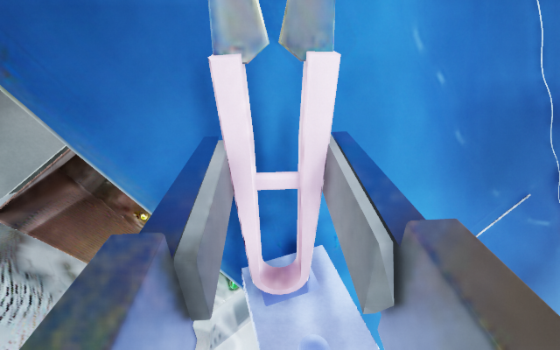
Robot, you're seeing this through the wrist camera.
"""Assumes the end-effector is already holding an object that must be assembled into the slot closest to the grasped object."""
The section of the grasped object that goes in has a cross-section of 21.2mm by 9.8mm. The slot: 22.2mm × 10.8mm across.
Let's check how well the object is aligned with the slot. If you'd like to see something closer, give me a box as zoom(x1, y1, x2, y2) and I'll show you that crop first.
zoom(120, 70, 400, 350)
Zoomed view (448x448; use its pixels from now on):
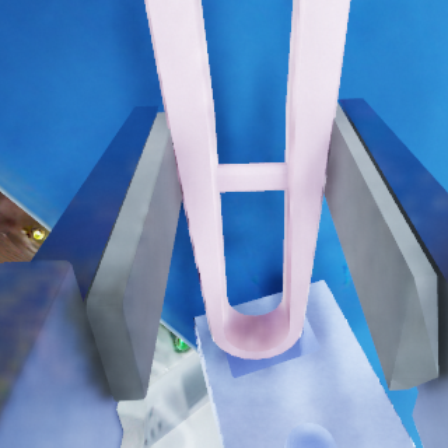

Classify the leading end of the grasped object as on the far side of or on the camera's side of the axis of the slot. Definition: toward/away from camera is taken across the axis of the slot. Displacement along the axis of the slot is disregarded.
Camera's side

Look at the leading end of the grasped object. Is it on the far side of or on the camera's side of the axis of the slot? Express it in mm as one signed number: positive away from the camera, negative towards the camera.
-4.0

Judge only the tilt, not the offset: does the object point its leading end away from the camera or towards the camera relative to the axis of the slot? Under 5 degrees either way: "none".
Towards

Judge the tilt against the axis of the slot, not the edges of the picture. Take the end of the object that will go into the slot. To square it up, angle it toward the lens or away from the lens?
Away from the lens

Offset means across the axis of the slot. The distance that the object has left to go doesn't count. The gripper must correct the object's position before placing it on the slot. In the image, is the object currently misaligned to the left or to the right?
To the left

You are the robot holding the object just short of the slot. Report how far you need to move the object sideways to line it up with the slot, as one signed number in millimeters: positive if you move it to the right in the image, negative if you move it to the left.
+3.3 mm

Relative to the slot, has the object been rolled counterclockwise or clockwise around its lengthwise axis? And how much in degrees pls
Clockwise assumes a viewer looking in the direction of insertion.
Clockwise, 16 degrees

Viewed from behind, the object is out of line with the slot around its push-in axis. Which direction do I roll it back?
Counterclockwise
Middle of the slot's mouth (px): (270, 343)
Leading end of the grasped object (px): (256, 341)
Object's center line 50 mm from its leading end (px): (251, 144)
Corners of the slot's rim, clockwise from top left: (221, 337), (303, 312), (321, 349), (232, 378)
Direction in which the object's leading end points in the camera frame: [0.02, 0.87, 0.50]
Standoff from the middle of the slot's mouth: 7.9 mm
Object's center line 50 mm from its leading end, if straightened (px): (249, 169)
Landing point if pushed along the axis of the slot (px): (257, 359)
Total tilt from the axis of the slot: 9 degrees
